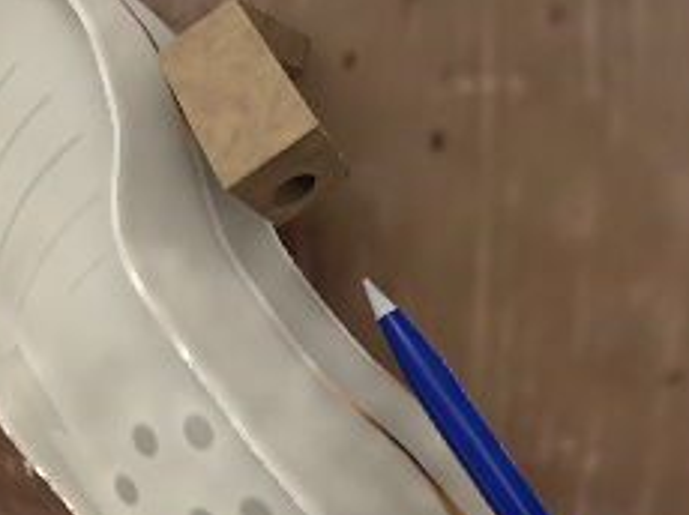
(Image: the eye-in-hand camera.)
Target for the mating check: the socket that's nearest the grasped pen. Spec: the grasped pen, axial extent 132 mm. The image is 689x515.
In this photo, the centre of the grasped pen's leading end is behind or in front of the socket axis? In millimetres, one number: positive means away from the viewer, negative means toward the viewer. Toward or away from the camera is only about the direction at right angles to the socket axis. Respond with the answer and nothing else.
2
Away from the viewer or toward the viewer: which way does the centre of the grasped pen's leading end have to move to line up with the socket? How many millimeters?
toward, 2 mm
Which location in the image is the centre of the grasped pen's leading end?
(365, 280)
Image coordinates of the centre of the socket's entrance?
(293, 190)
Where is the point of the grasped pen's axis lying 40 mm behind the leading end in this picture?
(485, 461)
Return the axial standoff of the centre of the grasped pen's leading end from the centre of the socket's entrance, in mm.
23 mm
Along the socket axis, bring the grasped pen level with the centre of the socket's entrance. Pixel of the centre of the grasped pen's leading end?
(306, 187)
